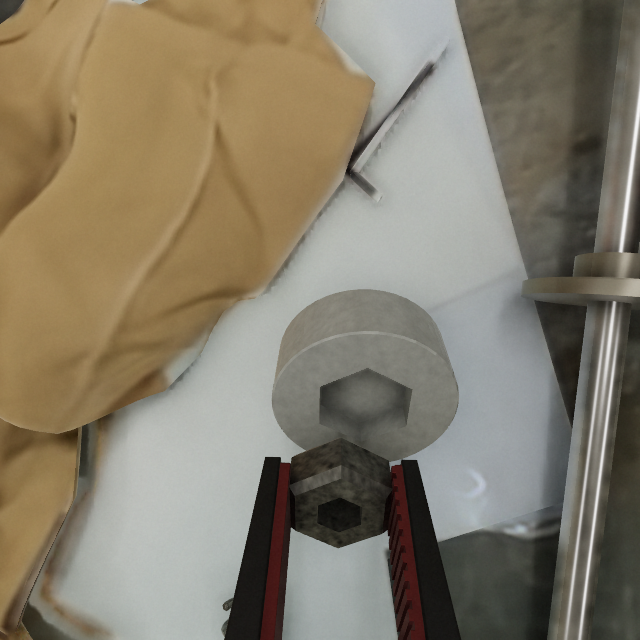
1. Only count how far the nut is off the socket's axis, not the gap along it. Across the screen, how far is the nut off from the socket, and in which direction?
9.2 mm to the left

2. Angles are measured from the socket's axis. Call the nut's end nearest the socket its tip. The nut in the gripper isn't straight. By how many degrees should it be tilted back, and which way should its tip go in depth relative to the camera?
7.4°, tip toward the camera

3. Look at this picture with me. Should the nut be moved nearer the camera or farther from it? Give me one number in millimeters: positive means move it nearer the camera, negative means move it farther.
+10.4 mm

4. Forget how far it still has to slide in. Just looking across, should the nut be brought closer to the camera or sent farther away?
closer
